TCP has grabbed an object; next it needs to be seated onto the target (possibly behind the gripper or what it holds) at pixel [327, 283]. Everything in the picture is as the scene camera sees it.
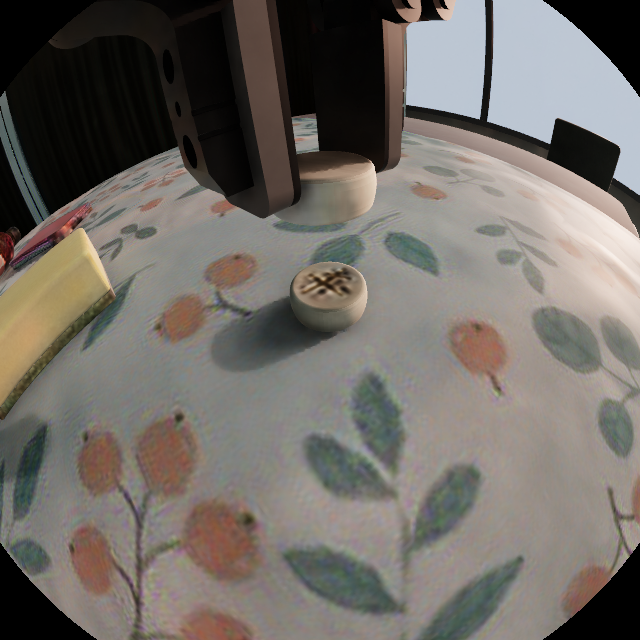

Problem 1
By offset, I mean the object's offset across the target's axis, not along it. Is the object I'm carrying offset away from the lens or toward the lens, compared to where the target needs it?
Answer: It's offset toward the lens.
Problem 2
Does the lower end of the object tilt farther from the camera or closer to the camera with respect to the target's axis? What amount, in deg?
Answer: 1 degree farther
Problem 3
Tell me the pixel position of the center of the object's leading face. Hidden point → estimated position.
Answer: [321, 202]
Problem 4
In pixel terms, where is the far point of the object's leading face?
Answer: [320, 185]
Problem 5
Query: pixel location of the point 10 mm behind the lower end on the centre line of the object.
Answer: [318, 162]
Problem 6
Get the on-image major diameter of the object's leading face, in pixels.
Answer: 103
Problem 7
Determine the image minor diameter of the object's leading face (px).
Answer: 43
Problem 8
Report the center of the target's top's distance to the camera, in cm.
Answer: 8.3 cm
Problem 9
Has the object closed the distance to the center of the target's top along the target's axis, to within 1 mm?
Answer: No
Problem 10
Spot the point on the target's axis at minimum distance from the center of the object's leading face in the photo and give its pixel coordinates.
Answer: [321, 196]
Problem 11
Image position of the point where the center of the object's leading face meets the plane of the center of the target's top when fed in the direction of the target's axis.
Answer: [327, 291]
